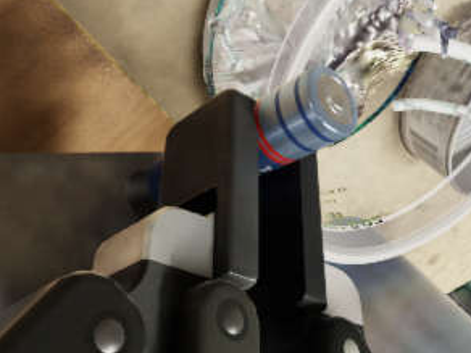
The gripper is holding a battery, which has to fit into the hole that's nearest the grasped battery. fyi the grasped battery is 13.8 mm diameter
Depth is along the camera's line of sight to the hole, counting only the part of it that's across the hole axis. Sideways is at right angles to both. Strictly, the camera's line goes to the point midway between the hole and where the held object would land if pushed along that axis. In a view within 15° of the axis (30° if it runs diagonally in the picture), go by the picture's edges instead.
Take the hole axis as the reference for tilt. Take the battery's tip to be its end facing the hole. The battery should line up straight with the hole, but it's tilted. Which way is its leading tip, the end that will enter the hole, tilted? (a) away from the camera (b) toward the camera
a
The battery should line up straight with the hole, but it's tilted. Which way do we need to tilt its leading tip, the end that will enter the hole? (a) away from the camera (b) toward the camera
b
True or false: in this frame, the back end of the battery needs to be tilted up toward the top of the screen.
True
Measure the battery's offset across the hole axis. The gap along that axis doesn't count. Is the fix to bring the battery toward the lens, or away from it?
Toward the lens, 4 mm.
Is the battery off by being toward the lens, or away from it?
Away from the lens, 4 mm.
